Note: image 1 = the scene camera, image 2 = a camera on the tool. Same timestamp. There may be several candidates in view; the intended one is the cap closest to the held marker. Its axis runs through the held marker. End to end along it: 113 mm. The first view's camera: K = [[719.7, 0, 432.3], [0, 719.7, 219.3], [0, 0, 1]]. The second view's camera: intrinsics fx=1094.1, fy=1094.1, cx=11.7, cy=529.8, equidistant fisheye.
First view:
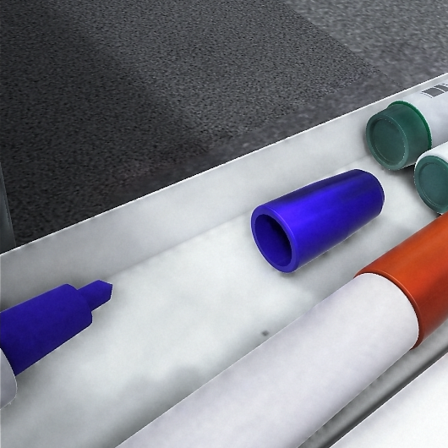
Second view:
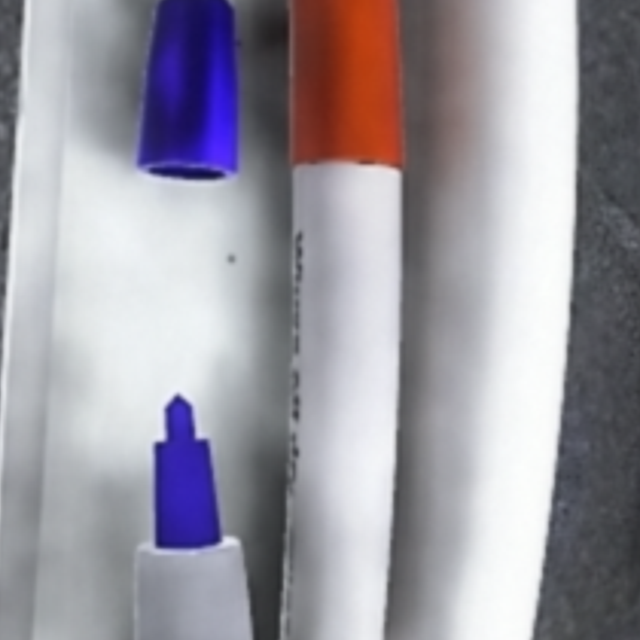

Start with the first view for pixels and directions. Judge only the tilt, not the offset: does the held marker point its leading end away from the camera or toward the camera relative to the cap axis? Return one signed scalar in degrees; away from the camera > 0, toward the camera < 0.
8

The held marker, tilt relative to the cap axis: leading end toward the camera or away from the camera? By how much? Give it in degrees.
Away, 8°

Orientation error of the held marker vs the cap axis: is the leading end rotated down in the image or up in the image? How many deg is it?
Up, 4°

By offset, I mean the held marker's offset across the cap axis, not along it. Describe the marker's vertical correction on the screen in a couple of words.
Move it down

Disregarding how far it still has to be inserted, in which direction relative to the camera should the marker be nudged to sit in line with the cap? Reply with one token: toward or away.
away

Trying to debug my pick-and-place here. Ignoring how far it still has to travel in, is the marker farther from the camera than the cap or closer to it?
Closer
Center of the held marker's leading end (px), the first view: [112, 284]
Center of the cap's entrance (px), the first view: [273, 240]
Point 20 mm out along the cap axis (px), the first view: [188, 284]
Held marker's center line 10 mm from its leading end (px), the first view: [59, 314]
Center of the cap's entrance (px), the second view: [186, 172]
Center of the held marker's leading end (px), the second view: [177, 392]
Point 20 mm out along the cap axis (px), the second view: [178, 303]
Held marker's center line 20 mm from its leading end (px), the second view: [187, 529]
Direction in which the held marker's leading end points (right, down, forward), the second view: [-0.09, -0.99, -0.14]
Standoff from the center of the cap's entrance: 33.3 mm
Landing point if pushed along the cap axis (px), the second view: [191, 164]
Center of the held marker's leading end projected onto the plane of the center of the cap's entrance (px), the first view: [268, 210]

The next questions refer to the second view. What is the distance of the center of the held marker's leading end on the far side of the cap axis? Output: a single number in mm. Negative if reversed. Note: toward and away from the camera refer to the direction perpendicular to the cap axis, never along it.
-7.1

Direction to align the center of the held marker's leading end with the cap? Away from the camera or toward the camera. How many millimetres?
Away, 7.1 mm
